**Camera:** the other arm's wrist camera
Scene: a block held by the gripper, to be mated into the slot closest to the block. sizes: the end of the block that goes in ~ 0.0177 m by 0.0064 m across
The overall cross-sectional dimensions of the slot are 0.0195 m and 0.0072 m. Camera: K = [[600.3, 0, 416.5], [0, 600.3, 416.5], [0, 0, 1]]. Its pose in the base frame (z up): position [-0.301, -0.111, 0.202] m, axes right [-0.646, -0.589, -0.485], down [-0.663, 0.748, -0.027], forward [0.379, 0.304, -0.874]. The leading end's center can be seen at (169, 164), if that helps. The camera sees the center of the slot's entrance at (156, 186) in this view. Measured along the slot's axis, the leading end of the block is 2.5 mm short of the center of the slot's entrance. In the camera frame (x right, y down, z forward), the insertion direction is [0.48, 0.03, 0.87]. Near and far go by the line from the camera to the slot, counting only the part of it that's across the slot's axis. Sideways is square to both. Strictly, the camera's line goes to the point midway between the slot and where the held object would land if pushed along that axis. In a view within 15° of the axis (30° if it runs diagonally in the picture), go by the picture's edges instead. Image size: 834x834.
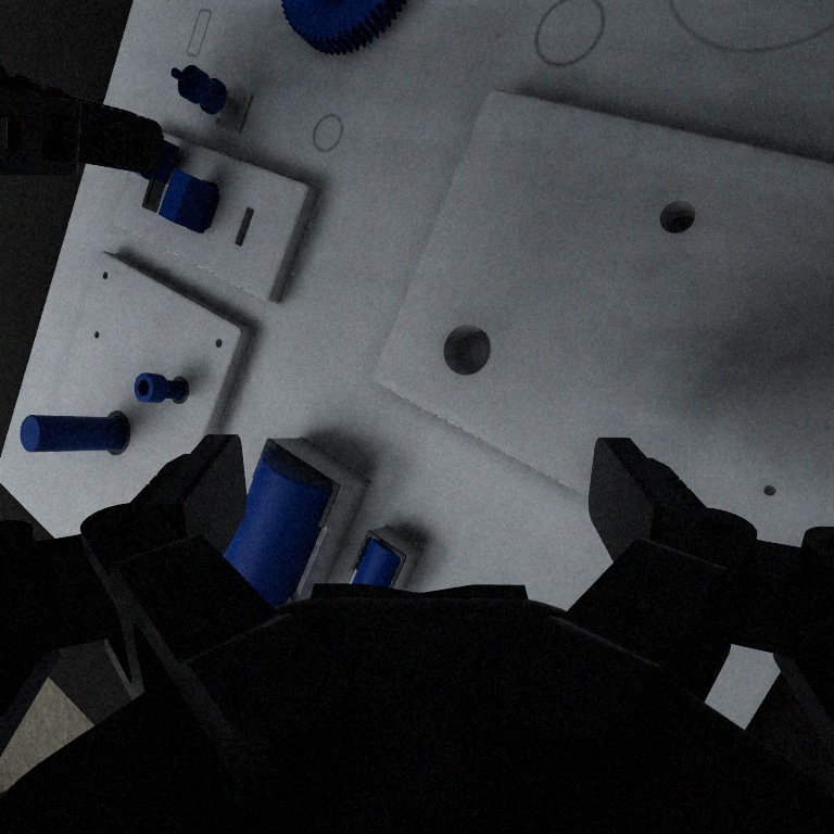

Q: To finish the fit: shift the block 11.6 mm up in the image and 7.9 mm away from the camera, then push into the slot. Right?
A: Not yet. That move goes the wrong way. Shift the block 11.6 mm down in the image and 7.9 mm away from the camera. Then slide it straight in.

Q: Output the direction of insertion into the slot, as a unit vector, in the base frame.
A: [0.00, 0.00, -1.00]

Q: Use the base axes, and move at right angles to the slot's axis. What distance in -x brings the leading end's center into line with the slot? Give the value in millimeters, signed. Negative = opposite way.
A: -4.5

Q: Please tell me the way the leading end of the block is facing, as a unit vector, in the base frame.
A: [-0.02, -0.01, -1.00]

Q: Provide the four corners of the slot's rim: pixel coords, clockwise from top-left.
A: (158, 164), (167, 167), (154, 207), (145, 203)

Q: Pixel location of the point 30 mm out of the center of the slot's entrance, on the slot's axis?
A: (96, 160)

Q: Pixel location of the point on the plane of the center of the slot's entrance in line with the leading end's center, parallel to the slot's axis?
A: (174, 166)

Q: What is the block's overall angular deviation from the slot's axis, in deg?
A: 1 degree
